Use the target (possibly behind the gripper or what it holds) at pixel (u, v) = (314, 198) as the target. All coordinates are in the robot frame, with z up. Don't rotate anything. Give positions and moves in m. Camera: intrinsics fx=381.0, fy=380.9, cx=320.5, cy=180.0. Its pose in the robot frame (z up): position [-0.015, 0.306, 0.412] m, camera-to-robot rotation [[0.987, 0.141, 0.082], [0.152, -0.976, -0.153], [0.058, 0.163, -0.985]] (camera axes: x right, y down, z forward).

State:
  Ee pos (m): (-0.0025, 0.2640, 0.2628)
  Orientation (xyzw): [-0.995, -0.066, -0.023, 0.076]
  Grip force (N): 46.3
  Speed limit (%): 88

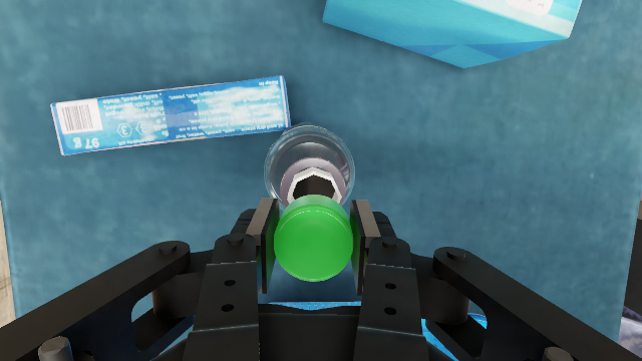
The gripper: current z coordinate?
0.2628

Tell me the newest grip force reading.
46.3 N

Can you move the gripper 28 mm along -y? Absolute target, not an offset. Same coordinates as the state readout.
(-0.0025, 0.2360, 0.2628)
